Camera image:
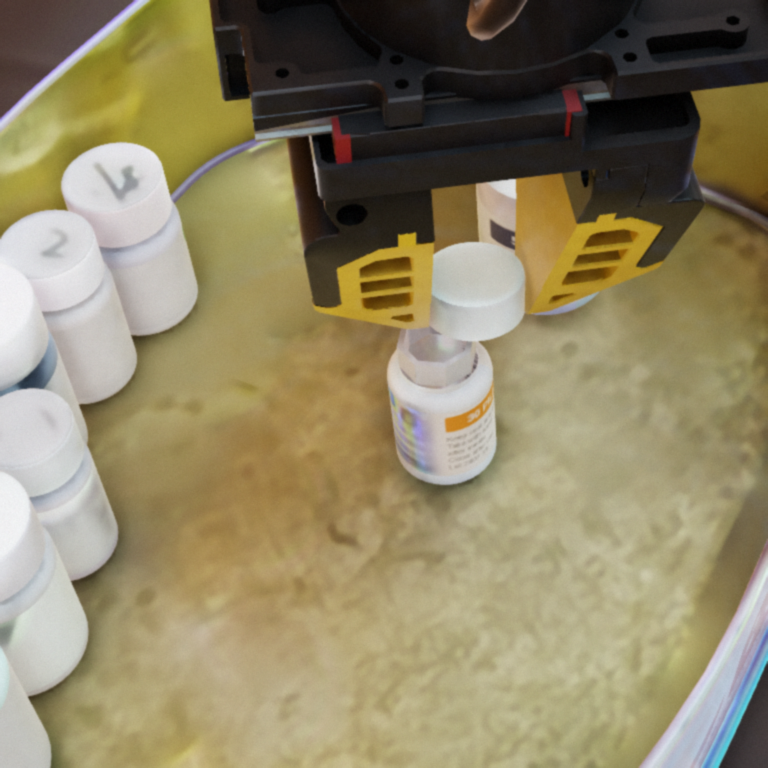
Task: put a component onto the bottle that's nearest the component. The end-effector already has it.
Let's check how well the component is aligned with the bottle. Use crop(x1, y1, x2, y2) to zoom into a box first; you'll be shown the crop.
crop(300, 230, 540, 470)
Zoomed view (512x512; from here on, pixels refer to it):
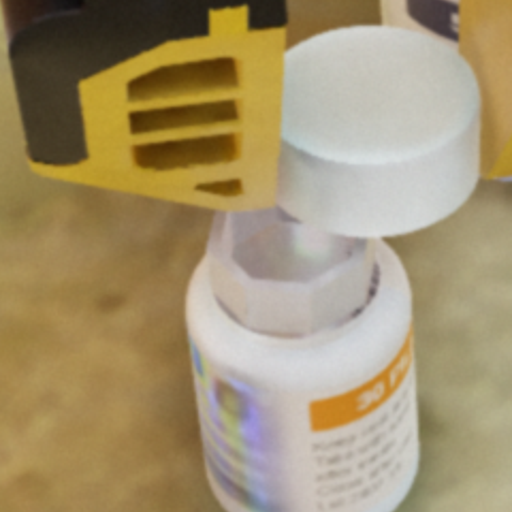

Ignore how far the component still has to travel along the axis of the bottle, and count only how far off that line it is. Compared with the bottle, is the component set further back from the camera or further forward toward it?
Further back

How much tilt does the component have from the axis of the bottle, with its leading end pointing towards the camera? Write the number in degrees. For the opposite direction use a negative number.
7

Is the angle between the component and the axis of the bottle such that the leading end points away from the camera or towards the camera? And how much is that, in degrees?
7° towards

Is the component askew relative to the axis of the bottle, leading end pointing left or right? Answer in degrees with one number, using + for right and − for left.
-2

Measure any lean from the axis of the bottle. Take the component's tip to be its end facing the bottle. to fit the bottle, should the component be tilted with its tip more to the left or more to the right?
right

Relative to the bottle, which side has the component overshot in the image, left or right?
Right

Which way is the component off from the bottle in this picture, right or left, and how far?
Right, 9 mm
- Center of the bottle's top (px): (291, 231)
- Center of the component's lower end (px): (370, 168)
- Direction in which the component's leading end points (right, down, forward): [0.05, 0.73, 0.68]
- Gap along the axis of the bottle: 5 mm
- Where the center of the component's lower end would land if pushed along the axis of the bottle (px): (372, 199)
